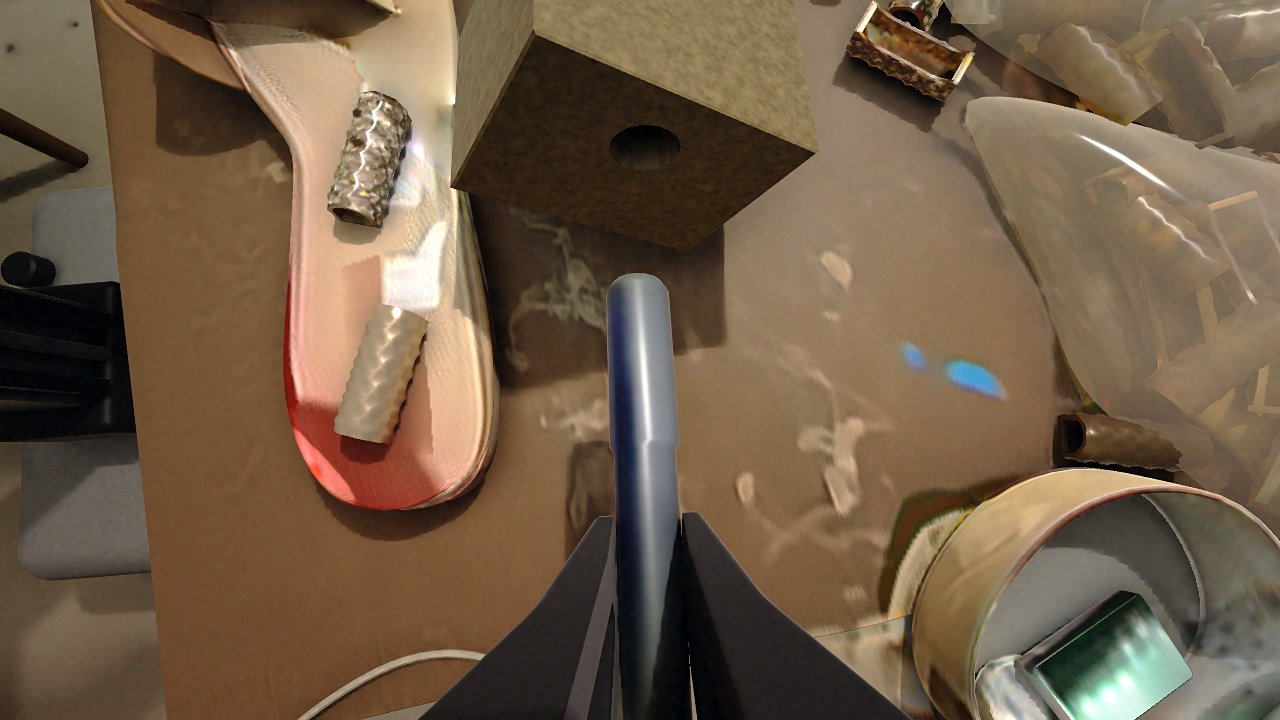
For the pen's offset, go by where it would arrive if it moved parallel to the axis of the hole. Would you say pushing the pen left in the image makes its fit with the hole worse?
Yes
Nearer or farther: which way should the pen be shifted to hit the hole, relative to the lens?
Nearer
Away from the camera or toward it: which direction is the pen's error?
Away from the camera.
